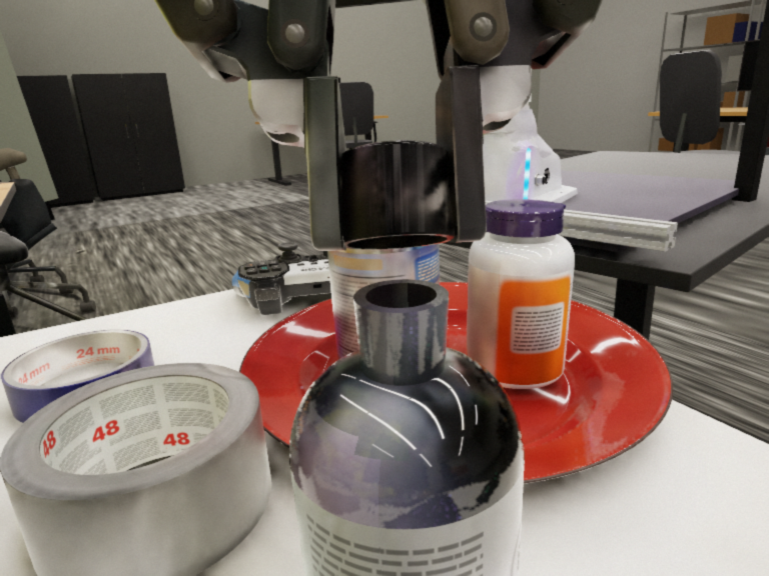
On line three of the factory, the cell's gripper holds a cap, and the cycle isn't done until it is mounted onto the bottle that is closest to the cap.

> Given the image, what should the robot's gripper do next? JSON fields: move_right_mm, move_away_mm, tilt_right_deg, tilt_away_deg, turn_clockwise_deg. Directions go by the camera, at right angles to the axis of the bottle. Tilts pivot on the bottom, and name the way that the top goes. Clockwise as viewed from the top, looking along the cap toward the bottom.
{"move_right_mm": 0.5, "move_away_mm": -3.5, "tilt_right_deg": 2, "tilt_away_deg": -21, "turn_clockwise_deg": 0}
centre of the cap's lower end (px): (397, 242)
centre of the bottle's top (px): (400, 294)
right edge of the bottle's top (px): (448, 292)
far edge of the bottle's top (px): (400, 279)
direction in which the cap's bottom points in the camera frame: [0.06, 1.00, -0.03]
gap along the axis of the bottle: 11.6 mm
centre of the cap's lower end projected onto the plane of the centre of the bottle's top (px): (398, 289)
